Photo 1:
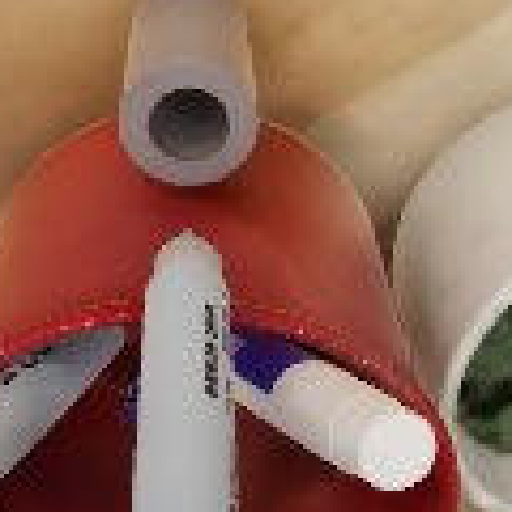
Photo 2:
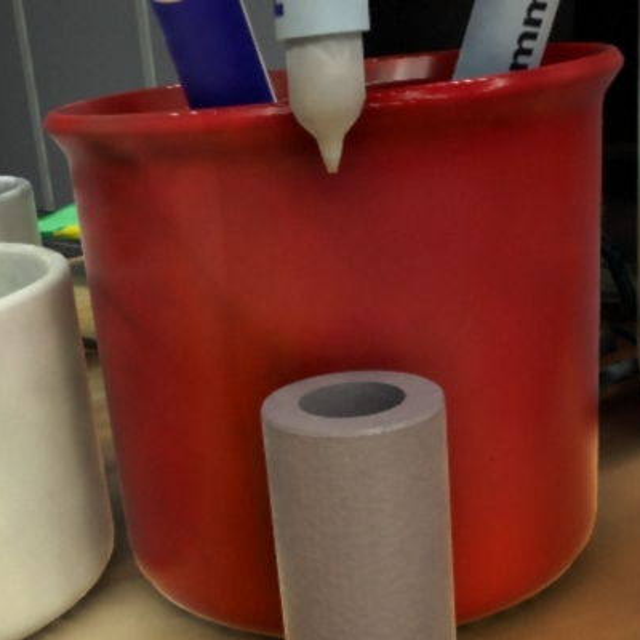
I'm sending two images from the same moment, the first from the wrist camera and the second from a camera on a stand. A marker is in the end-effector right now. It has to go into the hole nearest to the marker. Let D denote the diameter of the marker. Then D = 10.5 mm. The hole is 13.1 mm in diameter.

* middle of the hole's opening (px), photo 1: x=188, y=125
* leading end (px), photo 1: x=188, y=232
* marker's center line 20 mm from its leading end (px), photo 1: x=187, y=319
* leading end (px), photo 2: x=332, y=172
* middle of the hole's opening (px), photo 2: x=351, y=399
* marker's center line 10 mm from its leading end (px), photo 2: x=326, y=82
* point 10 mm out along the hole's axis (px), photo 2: x=345, y=319
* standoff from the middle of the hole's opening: 26.6 mm
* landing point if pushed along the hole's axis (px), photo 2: x=349, y=388
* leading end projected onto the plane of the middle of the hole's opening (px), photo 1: x=188, y=148
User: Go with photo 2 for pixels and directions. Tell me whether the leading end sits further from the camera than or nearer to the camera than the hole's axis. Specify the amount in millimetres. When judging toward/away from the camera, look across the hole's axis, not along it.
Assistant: 4.1 mm further
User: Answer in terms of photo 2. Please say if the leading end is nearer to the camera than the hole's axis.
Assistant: no
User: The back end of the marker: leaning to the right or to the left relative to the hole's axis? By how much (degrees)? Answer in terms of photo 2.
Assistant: 0 degrees
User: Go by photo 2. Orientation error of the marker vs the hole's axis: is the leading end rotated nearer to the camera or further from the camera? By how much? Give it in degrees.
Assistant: 2 degrees nearer
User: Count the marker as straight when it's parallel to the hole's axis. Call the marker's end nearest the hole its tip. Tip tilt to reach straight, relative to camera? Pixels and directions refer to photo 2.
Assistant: 2° away from the camera.
